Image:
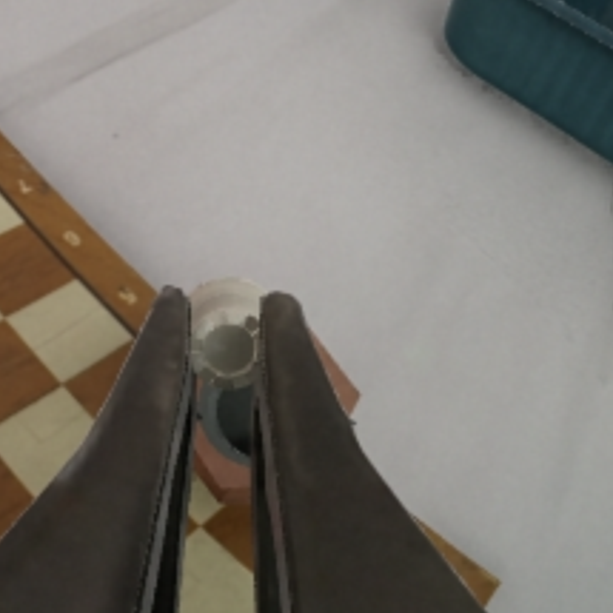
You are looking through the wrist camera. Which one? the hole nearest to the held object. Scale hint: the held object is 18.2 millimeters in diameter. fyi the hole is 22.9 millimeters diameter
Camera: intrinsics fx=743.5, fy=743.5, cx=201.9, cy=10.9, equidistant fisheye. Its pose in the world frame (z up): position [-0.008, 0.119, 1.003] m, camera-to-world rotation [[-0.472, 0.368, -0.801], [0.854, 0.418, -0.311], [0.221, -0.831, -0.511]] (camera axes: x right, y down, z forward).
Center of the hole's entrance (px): (263, 404)
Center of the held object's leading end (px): (229, 330)
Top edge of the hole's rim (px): (262, 352)
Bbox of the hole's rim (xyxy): [208, 352, 319, 457]
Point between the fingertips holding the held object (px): (230, 315)
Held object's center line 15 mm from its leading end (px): (229, 341)
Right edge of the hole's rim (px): (319, 401)
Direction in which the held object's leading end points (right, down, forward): [0.03, 0.32, 0.95]
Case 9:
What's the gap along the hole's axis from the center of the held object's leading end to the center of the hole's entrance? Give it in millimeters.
Hard to tell from nearly end-on: roughly 29 to 46 mm. A side view would help.
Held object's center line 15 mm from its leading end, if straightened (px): (217, 311)
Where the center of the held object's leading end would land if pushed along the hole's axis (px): (248, 362)
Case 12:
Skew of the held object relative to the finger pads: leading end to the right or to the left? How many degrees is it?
0°
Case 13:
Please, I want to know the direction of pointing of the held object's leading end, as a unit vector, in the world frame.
[-0.66, -0.13, -0.74]
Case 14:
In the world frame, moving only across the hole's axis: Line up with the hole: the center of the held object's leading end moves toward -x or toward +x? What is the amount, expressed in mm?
6.0 mm +x
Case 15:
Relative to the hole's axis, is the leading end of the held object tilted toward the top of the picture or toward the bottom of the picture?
Up
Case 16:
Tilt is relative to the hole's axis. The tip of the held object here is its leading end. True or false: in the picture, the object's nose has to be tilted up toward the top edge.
False
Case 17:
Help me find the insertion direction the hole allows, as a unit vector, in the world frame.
[-0.50, 0.12, -0.86]
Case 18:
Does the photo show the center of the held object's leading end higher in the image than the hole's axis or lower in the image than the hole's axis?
Higher
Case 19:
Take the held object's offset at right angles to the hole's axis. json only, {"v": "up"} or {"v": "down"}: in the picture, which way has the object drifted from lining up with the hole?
{"v": "up"}
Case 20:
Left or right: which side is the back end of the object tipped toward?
Right
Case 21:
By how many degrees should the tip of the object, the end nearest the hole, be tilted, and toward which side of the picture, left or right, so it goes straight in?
6° to the right
